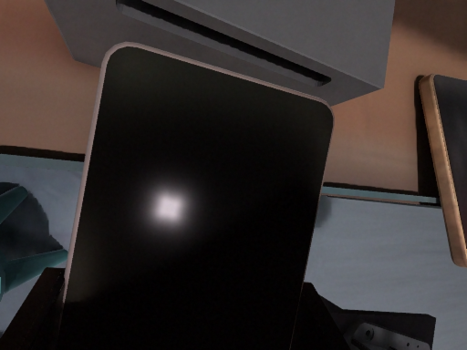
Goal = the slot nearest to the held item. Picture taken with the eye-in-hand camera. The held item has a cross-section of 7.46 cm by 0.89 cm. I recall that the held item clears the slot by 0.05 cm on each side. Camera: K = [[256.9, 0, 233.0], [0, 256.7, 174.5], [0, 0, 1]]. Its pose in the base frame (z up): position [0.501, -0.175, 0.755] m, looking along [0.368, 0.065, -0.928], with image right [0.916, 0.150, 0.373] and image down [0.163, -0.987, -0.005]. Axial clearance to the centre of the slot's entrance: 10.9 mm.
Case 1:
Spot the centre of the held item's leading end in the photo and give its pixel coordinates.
(235, 75)
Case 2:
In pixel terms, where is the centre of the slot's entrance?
(237, 49)
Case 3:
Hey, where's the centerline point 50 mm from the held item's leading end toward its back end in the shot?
(206, 229)
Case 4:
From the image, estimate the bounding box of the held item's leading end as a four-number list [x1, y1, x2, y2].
[120, 34, 332, 104]
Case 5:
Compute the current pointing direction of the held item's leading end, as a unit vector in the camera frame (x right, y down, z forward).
[0.19, -0.98, -0.02]
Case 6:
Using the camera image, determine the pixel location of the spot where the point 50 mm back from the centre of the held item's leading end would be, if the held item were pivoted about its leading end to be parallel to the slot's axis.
(208, 233)
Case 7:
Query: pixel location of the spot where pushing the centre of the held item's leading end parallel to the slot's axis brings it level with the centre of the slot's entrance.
(241, 42)
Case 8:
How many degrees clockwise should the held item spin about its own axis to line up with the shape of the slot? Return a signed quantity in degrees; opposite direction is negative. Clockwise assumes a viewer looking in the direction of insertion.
5
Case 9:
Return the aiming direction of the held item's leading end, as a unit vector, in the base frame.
[0.00, 1.00, 0.09]
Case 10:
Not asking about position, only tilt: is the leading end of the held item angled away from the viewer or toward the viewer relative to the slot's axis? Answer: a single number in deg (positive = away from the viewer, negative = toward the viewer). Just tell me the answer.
-5
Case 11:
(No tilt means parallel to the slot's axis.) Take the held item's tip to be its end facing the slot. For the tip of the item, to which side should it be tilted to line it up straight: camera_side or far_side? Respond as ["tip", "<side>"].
["tip", "far_side"]
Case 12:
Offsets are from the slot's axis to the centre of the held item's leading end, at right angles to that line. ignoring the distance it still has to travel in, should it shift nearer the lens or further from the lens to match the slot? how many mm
further from the lens, 4 mm
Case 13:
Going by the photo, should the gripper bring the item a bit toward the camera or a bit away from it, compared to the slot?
A bit away from the camera, 4 mm.
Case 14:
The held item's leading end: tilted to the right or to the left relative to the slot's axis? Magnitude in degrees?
right, 1 degree
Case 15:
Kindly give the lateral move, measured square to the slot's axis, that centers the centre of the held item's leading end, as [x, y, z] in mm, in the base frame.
[0.5, 0.0, -4.2]
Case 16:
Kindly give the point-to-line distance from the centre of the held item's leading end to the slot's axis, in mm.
4 mm
